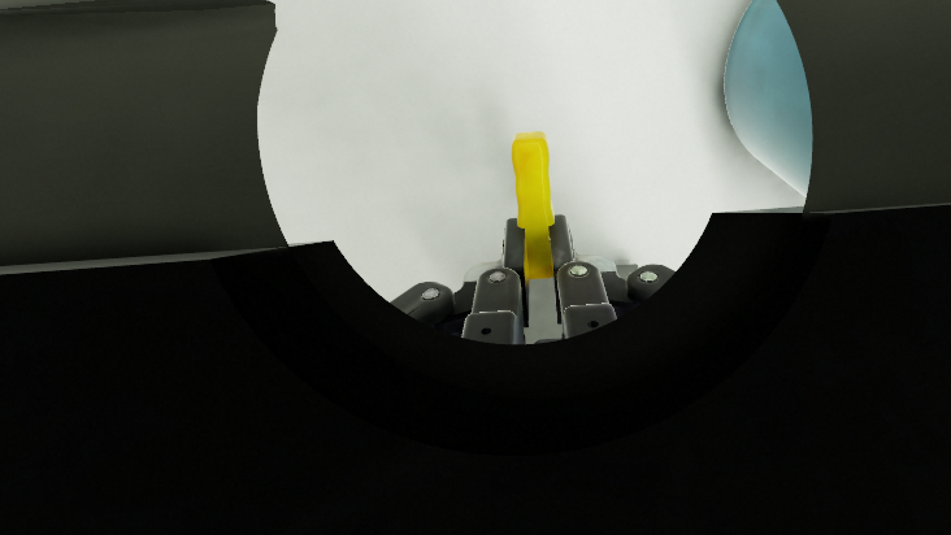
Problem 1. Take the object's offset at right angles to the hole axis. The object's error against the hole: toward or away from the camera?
Away

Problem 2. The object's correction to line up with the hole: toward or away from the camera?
Toward

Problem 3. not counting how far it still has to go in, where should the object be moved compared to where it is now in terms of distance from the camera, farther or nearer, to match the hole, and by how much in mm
nearer, 3 mm

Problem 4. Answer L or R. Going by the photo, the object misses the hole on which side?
L
